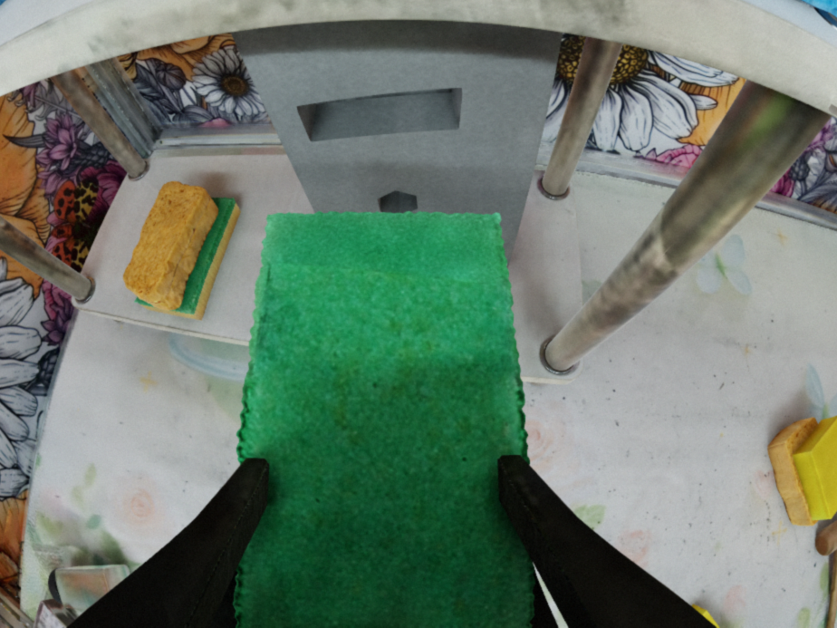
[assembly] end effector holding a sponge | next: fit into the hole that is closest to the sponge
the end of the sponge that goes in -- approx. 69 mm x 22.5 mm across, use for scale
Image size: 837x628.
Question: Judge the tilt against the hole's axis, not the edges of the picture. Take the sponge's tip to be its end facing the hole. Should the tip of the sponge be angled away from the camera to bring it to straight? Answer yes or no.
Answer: no

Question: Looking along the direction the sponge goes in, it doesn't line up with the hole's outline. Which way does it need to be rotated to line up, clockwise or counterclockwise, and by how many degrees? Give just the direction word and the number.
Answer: counterclockwise 7

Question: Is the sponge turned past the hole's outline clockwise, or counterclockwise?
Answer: clockwise

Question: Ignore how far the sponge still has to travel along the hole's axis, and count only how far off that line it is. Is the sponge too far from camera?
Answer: No

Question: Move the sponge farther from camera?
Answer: Yes

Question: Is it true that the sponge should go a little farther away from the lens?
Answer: Yes
